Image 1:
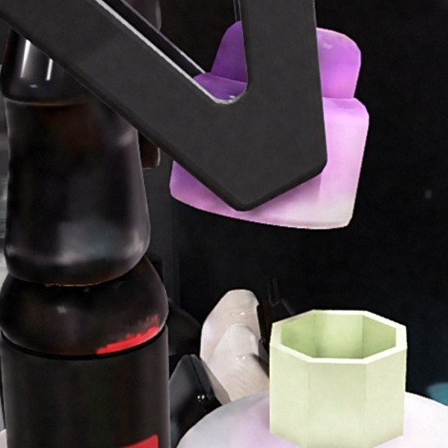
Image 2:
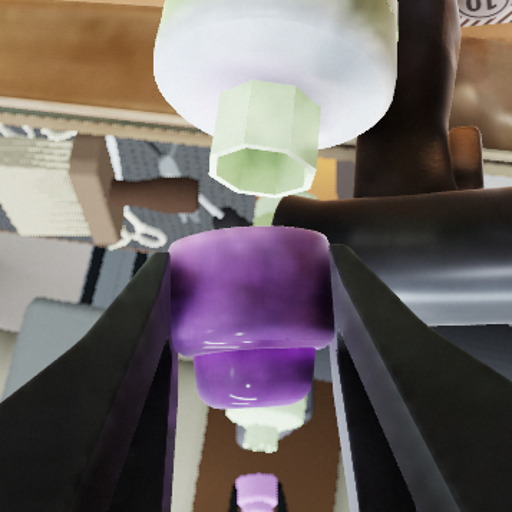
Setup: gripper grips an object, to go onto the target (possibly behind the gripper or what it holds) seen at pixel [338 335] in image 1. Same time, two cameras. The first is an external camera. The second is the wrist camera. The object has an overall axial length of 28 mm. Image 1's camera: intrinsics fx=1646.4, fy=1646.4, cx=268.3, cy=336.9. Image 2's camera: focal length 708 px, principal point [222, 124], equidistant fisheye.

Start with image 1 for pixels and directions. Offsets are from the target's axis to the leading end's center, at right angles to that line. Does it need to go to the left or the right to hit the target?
right
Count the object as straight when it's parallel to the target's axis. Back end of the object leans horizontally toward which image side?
Right
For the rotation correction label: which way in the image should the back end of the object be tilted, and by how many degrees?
Left, 10°
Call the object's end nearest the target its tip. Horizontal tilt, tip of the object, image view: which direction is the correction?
Right
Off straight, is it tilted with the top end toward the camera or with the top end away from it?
Top away
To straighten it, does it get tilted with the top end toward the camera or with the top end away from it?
Top toward
